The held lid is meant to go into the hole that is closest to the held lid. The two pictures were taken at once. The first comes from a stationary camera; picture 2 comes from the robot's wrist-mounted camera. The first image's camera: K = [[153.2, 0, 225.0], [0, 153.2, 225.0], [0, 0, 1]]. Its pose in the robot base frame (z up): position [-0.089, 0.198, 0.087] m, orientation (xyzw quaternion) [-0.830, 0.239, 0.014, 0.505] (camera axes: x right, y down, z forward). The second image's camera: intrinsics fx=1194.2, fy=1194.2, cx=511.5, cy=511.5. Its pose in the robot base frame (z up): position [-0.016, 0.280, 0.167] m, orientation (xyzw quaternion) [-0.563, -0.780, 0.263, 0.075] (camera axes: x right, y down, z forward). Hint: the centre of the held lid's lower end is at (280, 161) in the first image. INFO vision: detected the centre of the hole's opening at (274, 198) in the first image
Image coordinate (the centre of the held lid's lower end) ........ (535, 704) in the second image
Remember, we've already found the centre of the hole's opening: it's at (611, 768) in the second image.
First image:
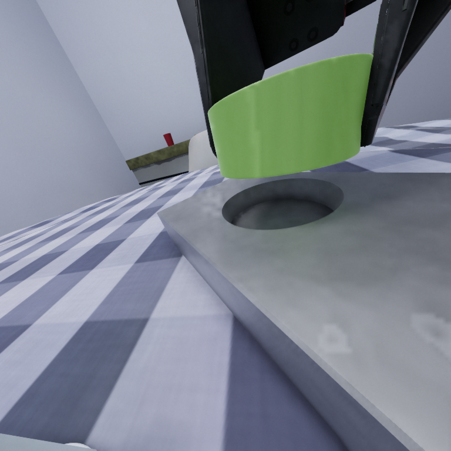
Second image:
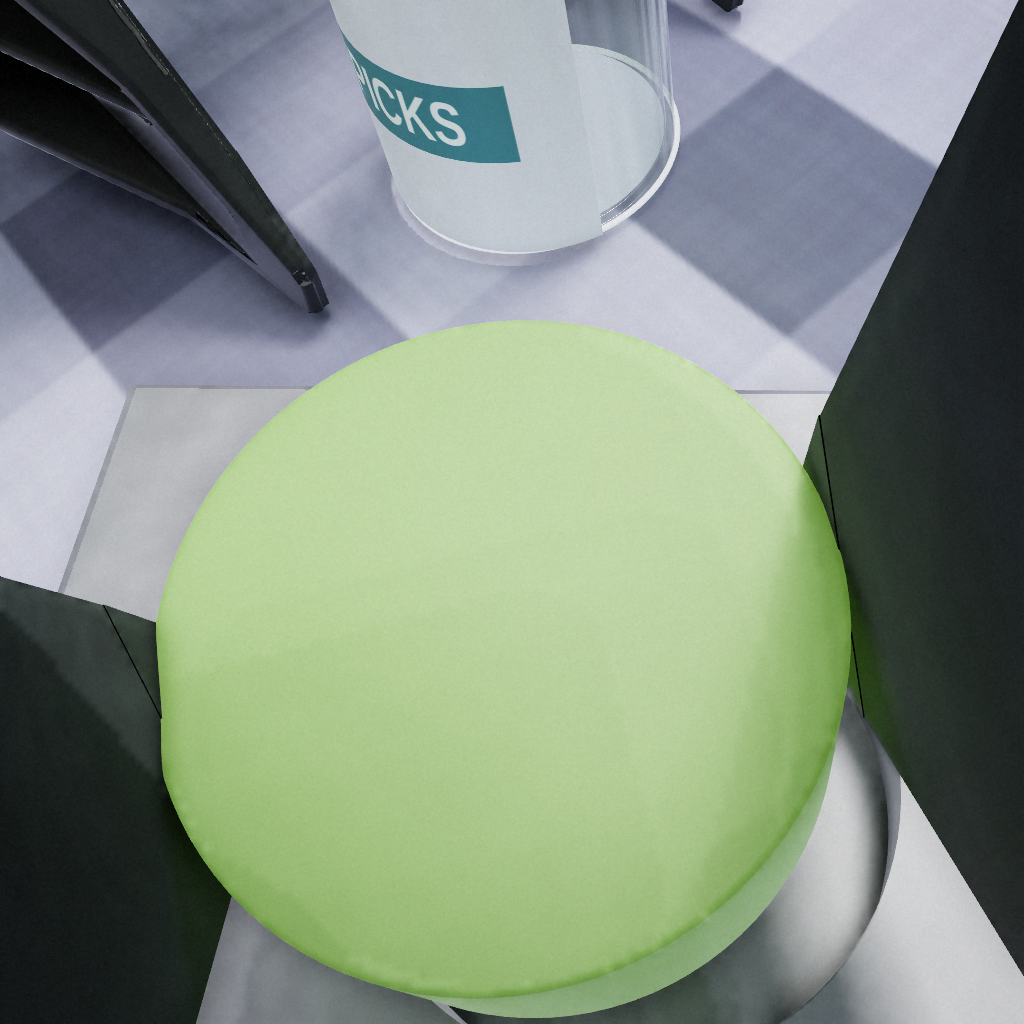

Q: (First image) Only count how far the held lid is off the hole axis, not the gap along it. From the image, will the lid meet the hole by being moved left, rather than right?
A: Yes

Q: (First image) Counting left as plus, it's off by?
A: -3.8 mm

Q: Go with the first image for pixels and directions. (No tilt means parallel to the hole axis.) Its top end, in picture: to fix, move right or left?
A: left

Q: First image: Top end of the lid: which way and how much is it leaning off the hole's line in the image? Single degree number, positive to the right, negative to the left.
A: 2.5°

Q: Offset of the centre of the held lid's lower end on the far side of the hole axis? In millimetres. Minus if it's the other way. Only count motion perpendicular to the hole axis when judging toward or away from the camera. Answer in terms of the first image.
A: -2.8

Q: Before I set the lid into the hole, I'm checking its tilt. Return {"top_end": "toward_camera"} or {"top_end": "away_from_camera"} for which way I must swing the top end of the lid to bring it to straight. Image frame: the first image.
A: {"top_end": "toward_camera"}

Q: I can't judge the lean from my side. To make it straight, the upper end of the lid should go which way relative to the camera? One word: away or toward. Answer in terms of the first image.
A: toward
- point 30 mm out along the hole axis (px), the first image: (266, 127)
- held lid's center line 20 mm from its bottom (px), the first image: (277, 101)
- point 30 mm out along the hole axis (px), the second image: (567, 643)
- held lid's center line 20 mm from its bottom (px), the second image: (486, 622)
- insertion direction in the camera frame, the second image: [0.18, 0.49, 0.85]
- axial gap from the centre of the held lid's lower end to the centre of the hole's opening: 16.9 mm
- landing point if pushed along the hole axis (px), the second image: (563, 766)
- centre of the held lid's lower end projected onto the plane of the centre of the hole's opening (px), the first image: (283, 199)

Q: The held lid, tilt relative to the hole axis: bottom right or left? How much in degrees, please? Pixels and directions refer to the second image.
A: right, 1.8°

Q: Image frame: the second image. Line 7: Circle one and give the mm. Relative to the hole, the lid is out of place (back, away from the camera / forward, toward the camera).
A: Back, away from the camera, 2.0 mm

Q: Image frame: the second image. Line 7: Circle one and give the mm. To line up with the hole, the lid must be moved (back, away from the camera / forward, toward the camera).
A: Forward, toward the camera, 2.0 mm
